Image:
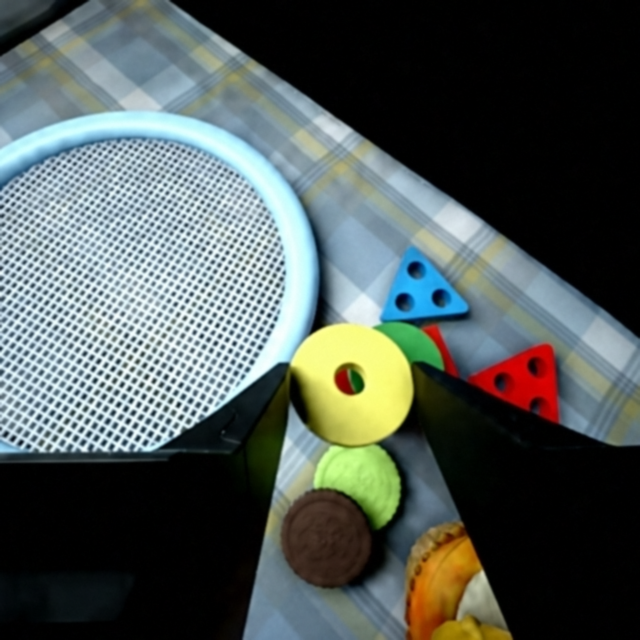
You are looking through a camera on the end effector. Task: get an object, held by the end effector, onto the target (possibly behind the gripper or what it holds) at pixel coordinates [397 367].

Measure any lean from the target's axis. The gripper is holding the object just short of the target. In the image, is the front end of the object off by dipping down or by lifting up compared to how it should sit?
down
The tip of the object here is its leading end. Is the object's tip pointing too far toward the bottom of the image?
Yes
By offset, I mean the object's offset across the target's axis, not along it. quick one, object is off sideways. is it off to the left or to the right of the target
to the left
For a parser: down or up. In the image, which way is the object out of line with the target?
down
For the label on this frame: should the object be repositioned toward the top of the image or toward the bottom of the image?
Top
